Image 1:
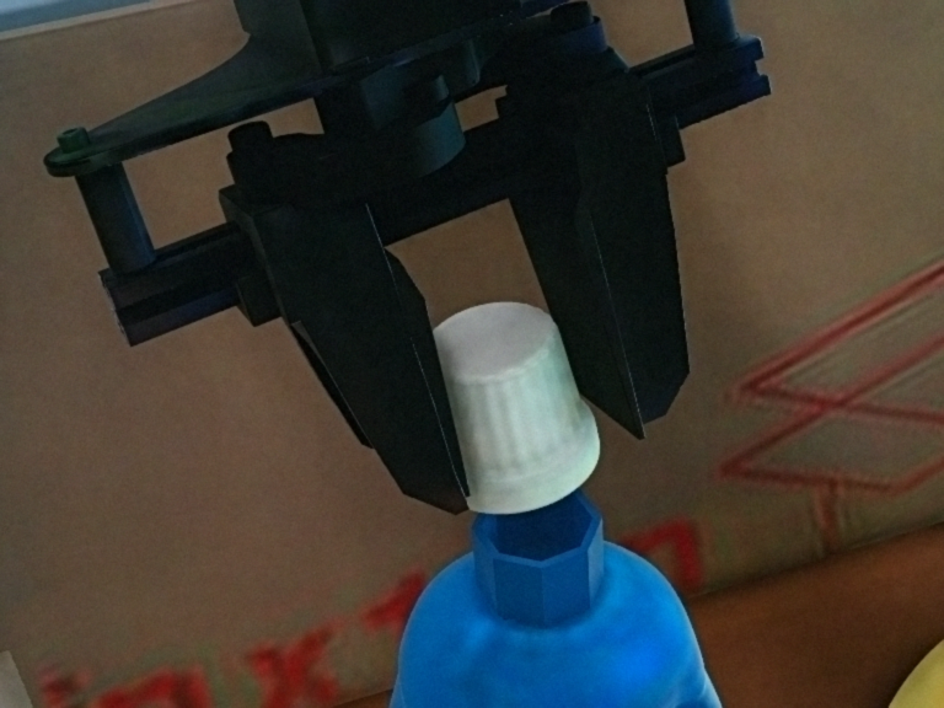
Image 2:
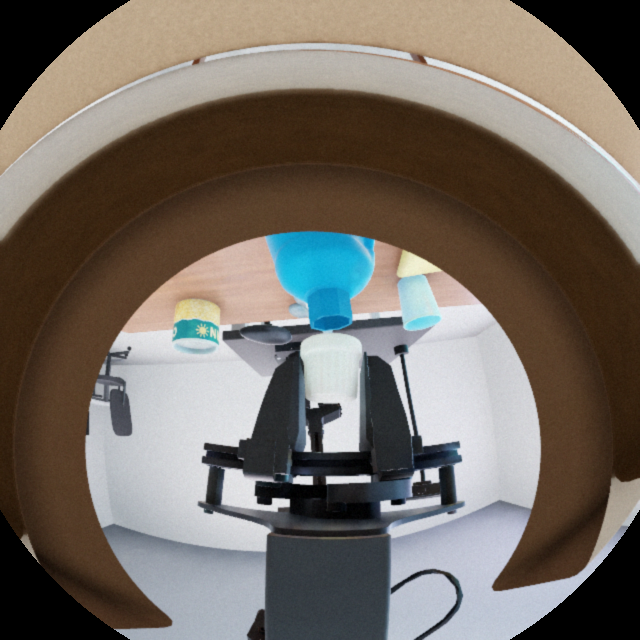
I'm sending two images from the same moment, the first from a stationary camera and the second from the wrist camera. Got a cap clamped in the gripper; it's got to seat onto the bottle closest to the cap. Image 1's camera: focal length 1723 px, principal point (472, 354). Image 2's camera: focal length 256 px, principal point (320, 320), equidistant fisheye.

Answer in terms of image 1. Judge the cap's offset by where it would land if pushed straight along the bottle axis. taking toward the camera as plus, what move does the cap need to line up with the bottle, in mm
+2.0 mm
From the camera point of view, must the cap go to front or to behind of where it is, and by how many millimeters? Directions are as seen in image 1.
To front, 2.0 mm
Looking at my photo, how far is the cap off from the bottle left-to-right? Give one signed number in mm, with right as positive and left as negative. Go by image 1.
-2.3 mm
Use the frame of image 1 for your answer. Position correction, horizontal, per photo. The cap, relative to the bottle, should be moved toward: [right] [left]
Right
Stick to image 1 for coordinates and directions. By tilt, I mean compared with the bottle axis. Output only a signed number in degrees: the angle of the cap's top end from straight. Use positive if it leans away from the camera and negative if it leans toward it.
3
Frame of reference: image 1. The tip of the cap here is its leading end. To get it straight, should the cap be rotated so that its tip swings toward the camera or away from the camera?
Away from the camera
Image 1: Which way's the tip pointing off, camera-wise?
Toward the camera.
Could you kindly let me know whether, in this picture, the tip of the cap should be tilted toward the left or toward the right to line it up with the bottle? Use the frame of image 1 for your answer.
The tip should be tilted toward the left.
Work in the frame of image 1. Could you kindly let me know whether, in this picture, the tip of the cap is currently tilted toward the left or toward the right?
The tip is tilted toward the right.
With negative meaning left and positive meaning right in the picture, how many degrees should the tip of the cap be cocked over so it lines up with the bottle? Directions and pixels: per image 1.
-8°
